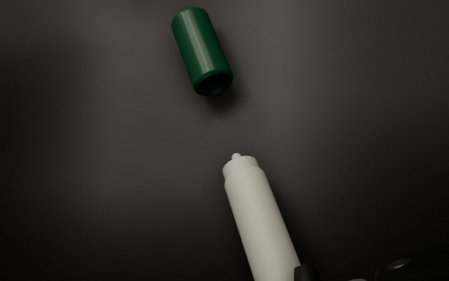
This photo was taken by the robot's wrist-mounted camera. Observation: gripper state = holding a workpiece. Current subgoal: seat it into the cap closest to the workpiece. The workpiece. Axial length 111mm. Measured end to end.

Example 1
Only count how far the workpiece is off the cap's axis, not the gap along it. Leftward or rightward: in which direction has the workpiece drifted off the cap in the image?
Leftward

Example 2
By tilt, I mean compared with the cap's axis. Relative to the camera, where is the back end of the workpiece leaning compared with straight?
Toward the camera
